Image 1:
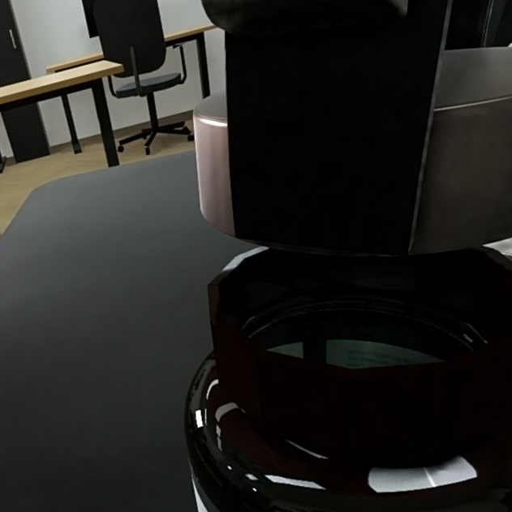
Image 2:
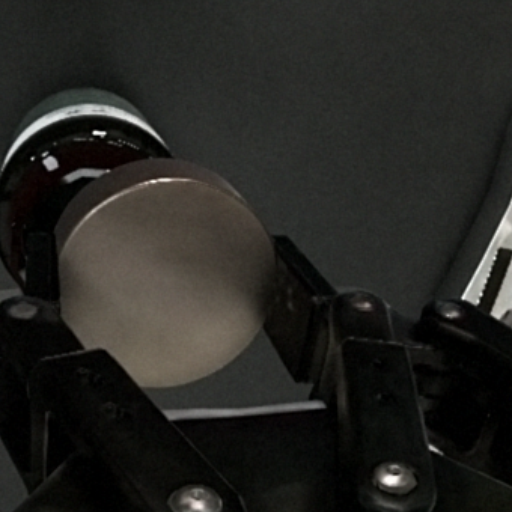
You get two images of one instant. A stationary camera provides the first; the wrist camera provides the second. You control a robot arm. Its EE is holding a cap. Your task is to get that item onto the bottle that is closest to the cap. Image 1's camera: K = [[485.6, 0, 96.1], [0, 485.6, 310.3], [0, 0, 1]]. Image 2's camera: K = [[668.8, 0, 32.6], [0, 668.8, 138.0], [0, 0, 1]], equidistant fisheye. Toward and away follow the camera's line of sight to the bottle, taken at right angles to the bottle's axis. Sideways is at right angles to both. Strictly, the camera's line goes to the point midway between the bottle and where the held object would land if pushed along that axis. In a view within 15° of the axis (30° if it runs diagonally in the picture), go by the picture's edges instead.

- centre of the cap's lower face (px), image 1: [358, 191]
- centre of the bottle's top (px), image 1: [352, 284]
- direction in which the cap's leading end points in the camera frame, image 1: [0.17, 0.86, 0.49]
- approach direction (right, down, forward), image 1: [0.22, 0.85, 0.48]
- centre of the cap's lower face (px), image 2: [154, 260]
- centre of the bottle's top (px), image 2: [98, 254]
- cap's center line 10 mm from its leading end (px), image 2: [161, 277]
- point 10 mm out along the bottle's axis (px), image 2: [100, 268]
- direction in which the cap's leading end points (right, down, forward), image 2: [0.00, -0.23, 0.97]
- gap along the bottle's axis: 11.1 mm
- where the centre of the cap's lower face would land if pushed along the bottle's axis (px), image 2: [149, 245]
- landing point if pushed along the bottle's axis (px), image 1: [355, 248]
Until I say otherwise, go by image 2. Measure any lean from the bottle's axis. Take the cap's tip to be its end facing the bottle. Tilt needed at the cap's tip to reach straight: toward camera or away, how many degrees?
Away, 3°
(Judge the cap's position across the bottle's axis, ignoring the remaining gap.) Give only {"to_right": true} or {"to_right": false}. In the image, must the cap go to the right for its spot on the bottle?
{"to_right": false}
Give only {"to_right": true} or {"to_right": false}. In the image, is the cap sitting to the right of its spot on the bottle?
{"to_right": true}
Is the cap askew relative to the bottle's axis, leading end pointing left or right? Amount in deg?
1° left
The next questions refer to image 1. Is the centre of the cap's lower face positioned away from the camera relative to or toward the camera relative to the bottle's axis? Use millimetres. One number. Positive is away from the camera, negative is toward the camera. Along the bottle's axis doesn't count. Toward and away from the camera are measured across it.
14.0
